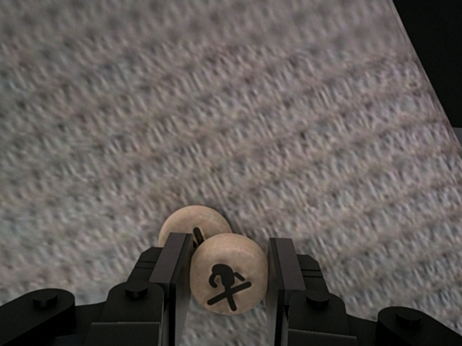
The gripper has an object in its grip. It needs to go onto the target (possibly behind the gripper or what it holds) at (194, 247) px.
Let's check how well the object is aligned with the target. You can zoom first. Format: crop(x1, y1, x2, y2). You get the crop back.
crop(70, 76, 340, 346)
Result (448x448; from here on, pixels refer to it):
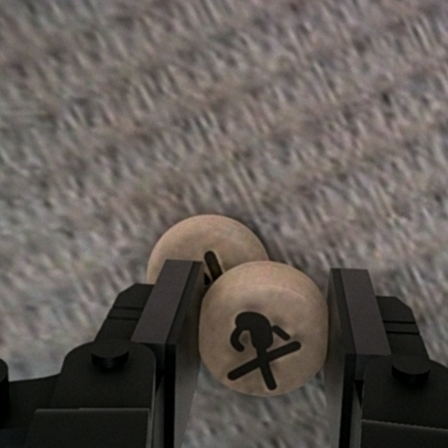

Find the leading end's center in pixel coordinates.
(264, 312)

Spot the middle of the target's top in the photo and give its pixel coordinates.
(206, 283)

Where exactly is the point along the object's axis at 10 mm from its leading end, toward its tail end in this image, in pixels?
(262, 342)

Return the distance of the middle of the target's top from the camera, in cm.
16.9 cm

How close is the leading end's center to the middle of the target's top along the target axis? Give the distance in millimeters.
5 mm

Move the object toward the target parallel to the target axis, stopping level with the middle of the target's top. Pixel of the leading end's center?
(265, 304)

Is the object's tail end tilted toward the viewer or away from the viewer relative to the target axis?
Away

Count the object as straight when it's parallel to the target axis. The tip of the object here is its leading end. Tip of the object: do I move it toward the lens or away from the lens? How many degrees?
Away from the lens, 15°

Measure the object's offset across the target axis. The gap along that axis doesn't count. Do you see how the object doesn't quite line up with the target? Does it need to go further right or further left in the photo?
It needs to go further left.

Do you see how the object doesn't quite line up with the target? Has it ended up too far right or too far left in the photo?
It's ended up too far right.

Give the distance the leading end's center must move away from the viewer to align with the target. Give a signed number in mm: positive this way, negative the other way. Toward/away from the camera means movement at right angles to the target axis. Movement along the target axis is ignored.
-2

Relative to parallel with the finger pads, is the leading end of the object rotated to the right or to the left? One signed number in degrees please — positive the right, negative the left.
0

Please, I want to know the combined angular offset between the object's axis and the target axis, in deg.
15°
